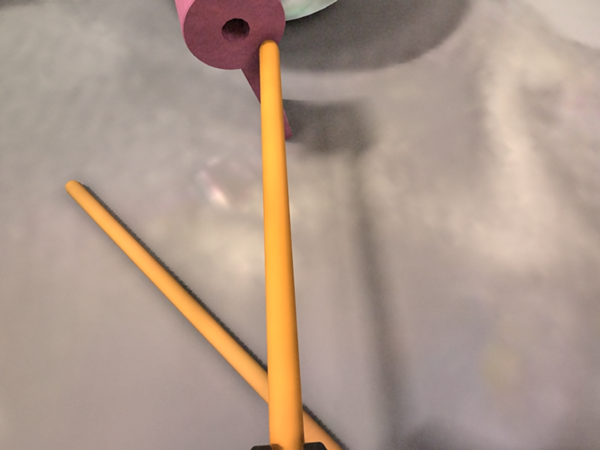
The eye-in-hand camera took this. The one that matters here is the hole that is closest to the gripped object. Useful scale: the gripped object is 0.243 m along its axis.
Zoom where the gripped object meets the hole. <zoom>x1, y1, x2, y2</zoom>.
<zoom>190, 0, 320, 130</zoom>
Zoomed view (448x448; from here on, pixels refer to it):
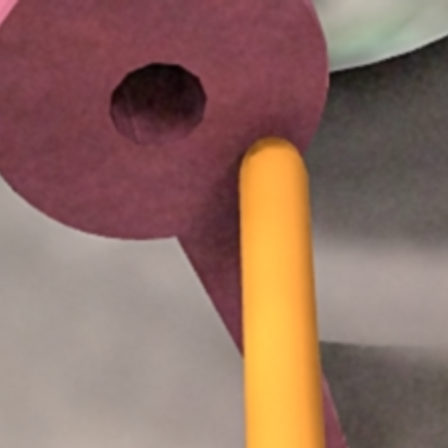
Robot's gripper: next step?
Tilt the gripped object's back end 12 degrees right and 4 degrees to the far side, pivoting on its leading end. Shift the gripped object 9 mm left and 8 mm to the near side. Then slide it straight in.
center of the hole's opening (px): (158,106)
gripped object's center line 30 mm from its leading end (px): (284,409)
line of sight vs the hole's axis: 42 degrees
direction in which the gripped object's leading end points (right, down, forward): [-0.07, -0.92, 0.40]
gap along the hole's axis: 2 mm
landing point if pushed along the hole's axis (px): (268,146)
